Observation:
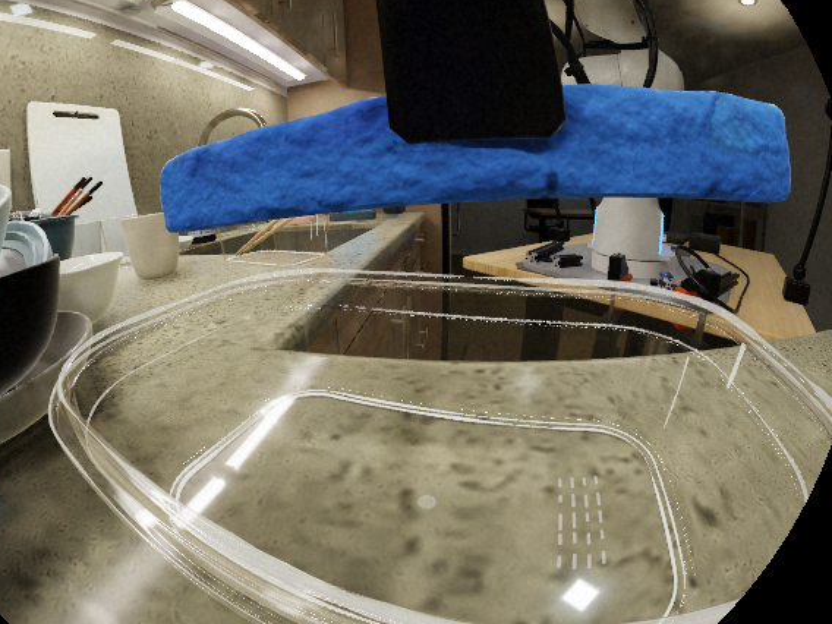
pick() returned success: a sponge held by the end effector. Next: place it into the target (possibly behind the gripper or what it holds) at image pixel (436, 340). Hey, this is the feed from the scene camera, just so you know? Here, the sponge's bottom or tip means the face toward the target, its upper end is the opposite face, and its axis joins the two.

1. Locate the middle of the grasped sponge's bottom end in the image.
[473, 198]
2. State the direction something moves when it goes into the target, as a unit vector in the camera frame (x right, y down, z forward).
[0.06, 0.97, 0.23]
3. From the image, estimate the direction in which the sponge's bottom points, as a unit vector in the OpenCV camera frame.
[0.10, 0.97, 0.20]
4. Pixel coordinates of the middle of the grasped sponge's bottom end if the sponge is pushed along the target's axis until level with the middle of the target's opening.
[471, 332]
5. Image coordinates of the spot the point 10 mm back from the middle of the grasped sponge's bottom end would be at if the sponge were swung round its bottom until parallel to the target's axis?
[471, 153]
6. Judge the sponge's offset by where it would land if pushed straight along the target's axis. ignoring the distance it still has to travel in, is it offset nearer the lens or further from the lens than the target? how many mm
further from the lens, 5 mm
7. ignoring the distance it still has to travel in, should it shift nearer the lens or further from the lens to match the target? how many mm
nearer the lens, 5 mm
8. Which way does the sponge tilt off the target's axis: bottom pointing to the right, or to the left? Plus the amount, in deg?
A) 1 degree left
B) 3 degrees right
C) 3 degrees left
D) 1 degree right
B
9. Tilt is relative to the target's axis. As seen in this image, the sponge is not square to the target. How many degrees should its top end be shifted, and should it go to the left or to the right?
3 degrees, to the right
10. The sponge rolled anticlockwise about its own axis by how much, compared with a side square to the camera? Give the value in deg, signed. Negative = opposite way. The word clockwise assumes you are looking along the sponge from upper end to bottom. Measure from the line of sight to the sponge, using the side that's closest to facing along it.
-3
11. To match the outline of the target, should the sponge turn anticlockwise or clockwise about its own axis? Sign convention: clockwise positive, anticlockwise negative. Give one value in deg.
+3
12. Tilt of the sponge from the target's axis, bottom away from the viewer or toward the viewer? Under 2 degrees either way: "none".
none
